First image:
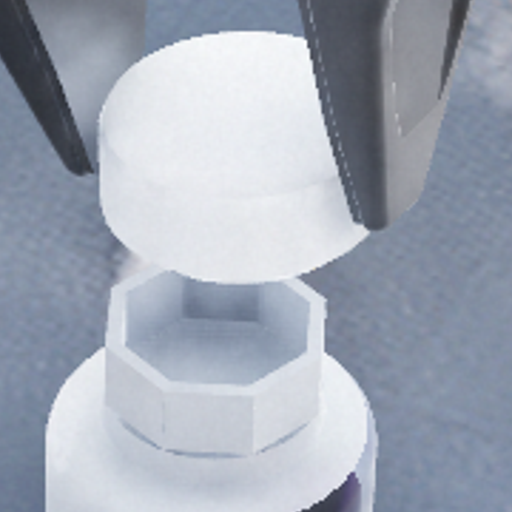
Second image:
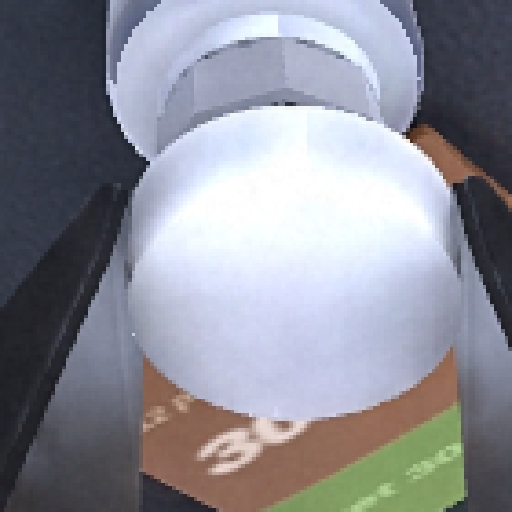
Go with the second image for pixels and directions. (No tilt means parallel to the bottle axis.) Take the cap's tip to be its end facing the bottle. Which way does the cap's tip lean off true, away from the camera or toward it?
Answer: Away

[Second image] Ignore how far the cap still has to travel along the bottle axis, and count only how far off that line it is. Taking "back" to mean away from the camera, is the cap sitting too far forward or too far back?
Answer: too far forward

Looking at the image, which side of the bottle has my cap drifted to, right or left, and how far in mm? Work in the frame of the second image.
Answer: Right, 1.0 mm

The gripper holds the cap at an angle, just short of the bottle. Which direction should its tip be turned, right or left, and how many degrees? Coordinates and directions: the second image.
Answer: Left, 3 degrees

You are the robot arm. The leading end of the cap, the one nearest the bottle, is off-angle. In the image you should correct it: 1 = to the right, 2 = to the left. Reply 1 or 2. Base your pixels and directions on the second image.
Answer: 2

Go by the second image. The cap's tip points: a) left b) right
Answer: b
